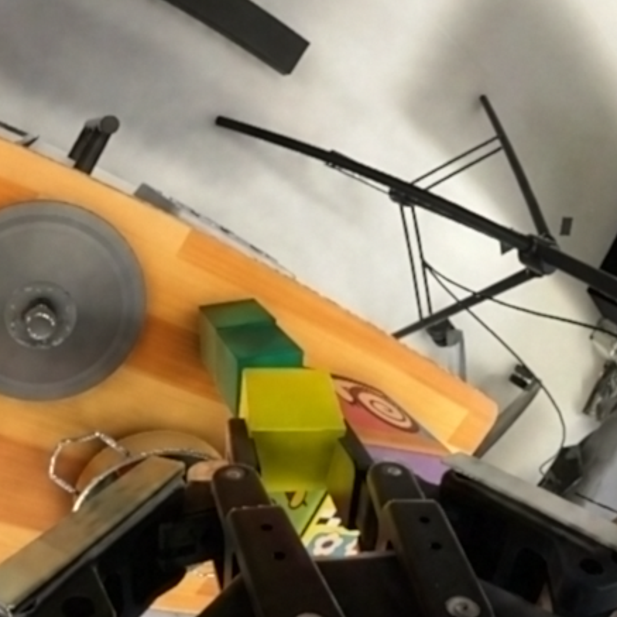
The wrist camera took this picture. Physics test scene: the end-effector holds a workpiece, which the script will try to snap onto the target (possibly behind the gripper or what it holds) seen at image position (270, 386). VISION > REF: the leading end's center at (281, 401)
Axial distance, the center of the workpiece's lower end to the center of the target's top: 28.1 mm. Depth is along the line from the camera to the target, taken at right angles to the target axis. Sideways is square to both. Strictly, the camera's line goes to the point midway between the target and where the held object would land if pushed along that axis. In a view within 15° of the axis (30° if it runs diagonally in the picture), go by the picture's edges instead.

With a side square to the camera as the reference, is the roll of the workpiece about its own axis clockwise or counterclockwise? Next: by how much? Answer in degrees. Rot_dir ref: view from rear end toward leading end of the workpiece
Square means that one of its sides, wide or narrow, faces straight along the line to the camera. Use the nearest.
clockwise, 14°
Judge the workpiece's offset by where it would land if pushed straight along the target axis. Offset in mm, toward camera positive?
13.4 mm
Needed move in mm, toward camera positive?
-13.4 mm
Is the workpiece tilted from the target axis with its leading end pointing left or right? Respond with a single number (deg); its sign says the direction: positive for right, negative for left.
+19
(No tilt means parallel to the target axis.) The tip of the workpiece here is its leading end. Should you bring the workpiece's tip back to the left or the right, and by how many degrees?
The left, 19°
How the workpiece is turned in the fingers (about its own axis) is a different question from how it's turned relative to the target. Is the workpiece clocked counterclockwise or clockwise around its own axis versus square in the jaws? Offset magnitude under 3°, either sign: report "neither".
neither
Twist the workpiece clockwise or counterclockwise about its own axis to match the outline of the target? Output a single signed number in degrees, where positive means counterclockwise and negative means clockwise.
0
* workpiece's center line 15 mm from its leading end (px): (287, 432)
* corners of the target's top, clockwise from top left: (237, 359), (305, 350), (299, 410), (235, 421)
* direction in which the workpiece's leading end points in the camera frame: [-0.03, -0.66, 0.75]
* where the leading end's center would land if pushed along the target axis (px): (253, 365)
